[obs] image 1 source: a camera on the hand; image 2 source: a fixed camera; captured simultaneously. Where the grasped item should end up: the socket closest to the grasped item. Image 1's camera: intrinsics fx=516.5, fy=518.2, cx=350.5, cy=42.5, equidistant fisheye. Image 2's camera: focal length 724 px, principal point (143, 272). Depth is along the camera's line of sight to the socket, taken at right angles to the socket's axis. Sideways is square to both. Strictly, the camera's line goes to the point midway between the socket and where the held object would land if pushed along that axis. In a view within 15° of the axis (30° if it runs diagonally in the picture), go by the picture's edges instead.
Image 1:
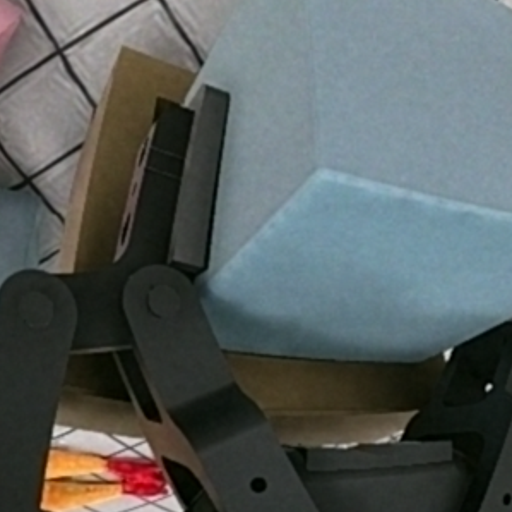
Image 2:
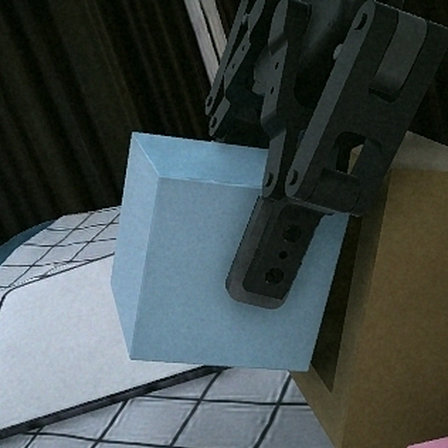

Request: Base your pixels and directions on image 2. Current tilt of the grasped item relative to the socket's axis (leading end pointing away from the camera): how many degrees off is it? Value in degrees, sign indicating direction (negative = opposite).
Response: 4
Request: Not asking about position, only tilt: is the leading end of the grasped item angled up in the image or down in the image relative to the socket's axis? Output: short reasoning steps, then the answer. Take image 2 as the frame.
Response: Leading end at (299, 255)
50 mm back along its center line: (182, 244)
If it were straight, that would be at (180, 252)
The difference has a component of 8.3 px up in the image
At about 2.49 px/mm, that's 8.3 / 2.49 = 3.3 mm
Its tail end leans asin(3.3 / 50) = 4° that way, so its leading end points down in the image
=> Down
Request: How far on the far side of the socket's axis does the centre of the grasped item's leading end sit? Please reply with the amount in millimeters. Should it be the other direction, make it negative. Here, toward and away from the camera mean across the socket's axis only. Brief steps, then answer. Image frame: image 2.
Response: Image 2: leading end at (299, 255), socket at (313, 266)
Image 1: leading end at (294, 234), socket at (274, 230)
Let g be the gap along the axis, d the offset away from image 2's camera, and s the offset downward in image 2
s ≈ -4.5 mm
In image 2 it looks 5.6 mm out along the axis: 0.94 g + 0.34 d = 5.6
In image 1 it looks 4.6 mm across the axis (right is positive): 0.53 d - 0.85 s = 4.6
Solving: g = 5.4 mm, d = 1.5 mm
=> 1.5
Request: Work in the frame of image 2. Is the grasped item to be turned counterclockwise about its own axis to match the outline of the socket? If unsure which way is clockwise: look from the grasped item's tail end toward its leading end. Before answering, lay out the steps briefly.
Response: Across its leading end, its midline runs from (281, 331) to (320, 171)
Matched to the socket, that would run from (281, 332) to (319, 170)
So it's rolled about 2° clockwise
=> Yes
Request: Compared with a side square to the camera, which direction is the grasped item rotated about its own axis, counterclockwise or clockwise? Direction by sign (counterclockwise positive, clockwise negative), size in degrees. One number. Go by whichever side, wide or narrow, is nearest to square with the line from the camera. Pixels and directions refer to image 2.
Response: -19
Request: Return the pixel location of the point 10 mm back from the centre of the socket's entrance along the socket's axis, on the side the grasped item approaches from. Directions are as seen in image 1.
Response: (291, 212)
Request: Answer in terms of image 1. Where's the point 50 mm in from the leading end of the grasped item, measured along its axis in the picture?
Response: (404, 125)
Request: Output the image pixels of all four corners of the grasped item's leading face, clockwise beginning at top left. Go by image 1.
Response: (183, 98), (383, 161), (419, 365), (154, 339)
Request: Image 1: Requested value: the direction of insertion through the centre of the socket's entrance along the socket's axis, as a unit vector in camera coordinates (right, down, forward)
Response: [-0.55, 0.72, 0.42]
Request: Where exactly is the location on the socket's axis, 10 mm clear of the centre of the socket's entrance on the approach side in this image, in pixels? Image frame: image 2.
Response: (290, 265)
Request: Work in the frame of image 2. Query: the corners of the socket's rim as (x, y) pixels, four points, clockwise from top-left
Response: (298, 155), (365, 201), (331, 395), (276, 313)
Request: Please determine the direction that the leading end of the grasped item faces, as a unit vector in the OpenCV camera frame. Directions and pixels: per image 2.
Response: [0.98, 0.08, 0.19]
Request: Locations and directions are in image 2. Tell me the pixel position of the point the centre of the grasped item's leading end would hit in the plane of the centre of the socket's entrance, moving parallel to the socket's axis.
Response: (312, 255)
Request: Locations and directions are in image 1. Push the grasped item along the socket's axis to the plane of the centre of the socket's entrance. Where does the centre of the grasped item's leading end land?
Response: (284, 244)
